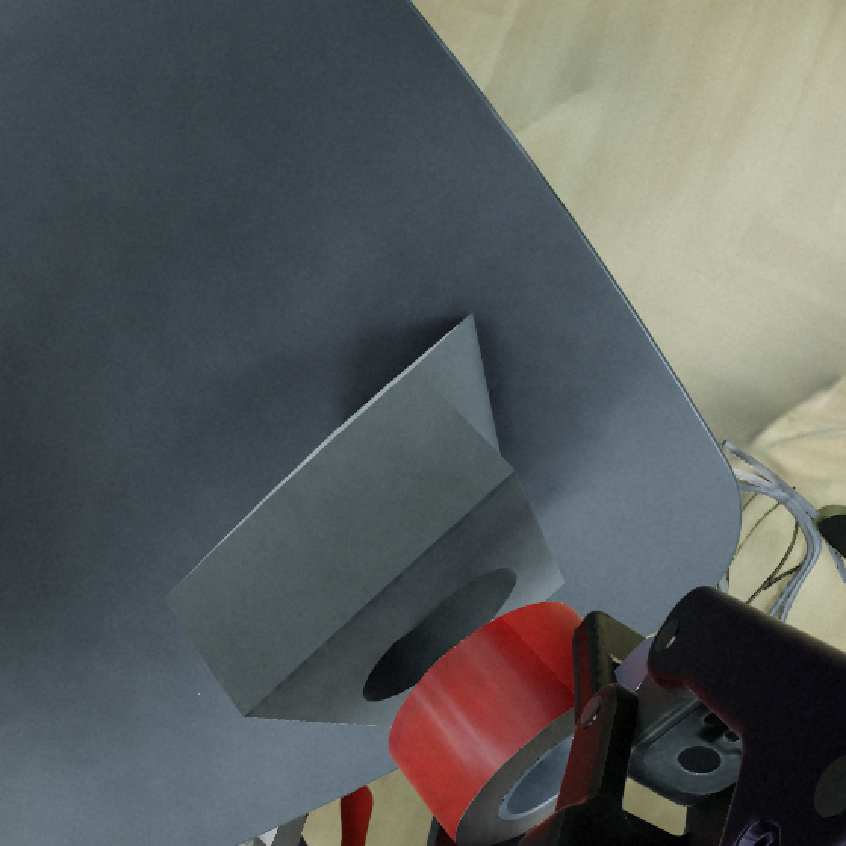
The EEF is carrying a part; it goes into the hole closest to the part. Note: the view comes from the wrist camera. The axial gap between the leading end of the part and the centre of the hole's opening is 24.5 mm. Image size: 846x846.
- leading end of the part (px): (488, 690)
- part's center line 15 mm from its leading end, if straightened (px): (533, 741)
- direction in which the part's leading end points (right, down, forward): [-0.60, -0.59, 0.53]
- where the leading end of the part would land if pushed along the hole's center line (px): (418, 609)
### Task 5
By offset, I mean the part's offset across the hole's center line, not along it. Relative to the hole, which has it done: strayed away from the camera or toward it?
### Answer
toward
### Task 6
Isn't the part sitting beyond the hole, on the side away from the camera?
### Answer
No
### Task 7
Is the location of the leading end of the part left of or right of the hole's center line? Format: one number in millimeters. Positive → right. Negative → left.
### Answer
-0.1
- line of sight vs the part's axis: 66 degrees
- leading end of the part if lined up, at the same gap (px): (501, 705)
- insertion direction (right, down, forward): [-0.66, -0.70, 0.29]
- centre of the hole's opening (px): (442, 637)
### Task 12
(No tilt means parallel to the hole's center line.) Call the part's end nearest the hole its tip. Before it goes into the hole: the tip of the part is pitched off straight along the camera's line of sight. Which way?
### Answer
Away from the lens
